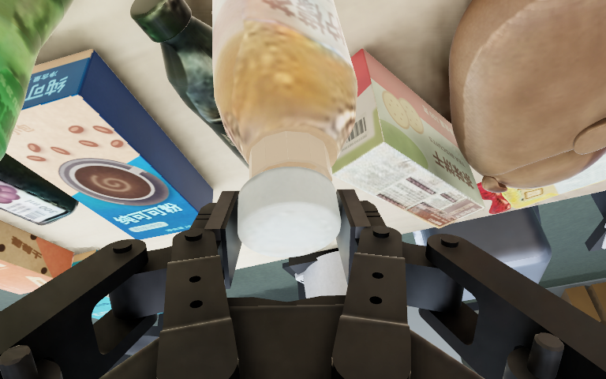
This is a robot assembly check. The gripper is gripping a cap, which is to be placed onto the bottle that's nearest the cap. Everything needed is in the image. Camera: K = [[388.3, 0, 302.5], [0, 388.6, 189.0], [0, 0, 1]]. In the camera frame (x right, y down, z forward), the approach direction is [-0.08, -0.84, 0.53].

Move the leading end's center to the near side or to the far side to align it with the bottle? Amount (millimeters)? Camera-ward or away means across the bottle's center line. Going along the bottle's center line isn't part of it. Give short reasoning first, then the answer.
Leading end at [287, 197], bottle at [291, 184]
Gap along the axis ≈ 4.9 mm
Pushed straight on, it lands at [286, 187]
Its miss has a component of 2.8 px to the far side
Scale that way ≈ 1.35 px/mm
Offset = 2.8 / 1.35 = 2.1 mm
So: Near side, 2.1 mm
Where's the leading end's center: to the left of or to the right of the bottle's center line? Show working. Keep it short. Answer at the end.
Leading end at [287, 197], bottle at [291, 184]
Gap along the axis ≈ 4.9 mm
Pushed straight on, it lands at [286, 187]
Its miss has a component of 4.9 px left
Scale that way ≈ 2.48 px/mm
Offset = 4.9 / 2.48 = 2.0 mm
So: Left
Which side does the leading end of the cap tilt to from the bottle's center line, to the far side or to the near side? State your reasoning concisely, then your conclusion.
Leading end at [287, 197]
10 mm back along its center line: [288, 218]
If it were straight, that would be at [288, 219]
The difference has a component of 1.2 px to the near side
At about 1.23 px/mm, that's 1.2 / 1.23 = 1.0 mm
Its back end leans asin(1.0 / 10) = 6° that way, so its leading end points to the far side
So: Far side
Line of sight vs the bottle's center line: 57 degrees
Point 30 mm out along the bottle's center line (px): [296, 253]
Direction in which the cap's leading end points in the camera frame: [-0.09, -0.79, 0.61]
